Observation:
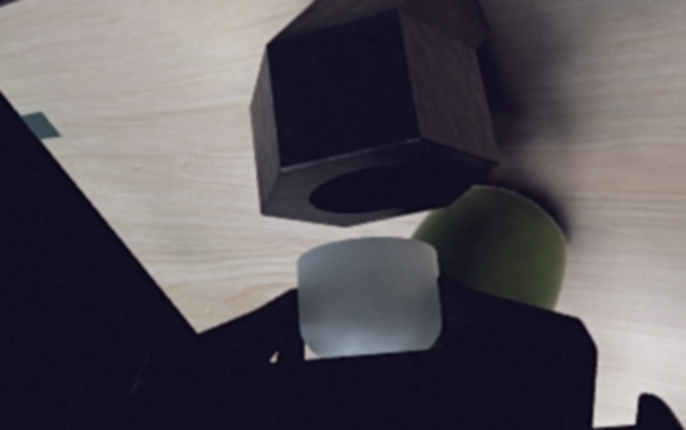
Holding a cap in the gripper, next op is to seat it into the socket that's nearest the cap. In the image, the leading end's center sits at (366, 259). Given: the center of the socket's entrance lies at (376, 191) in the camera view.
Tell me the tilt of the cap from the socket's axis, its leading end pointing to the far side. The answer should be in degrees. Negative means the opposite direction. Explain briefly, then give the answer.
If it were straight, the cap would be seen about 77° from end-on
It's seen about 72° from end-on
Its rear end leans 77 - 72 = 5° to the near side, so its leading end points to the far side
Final answer: 5

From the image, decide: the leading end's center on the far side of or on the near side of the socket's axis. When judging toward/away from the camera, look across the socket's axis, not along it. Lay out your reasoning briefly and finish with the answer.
Leading end at (366, 259), socket at (376, 191)
Gap along the axis ≈ 24.2 mm
Pushed straight in, it lands at (355, 186)
Its miss has a component of 7.7 px to the near side
Scale that way ≈ 0.99 px/mm
Offset = 7.7 / 0.99 = 7.8 mm
Final answer: Near side
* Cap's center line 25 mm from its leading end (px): (371, 339)
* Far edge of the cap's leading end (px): (369, 278)
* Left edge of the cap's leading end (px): (297, 264)
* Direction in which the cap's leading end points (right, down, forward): [-0.06, -0.93, 0.36]
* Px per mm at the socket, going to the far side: 1.0
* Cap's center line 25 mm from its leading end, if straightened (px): (378, 339)
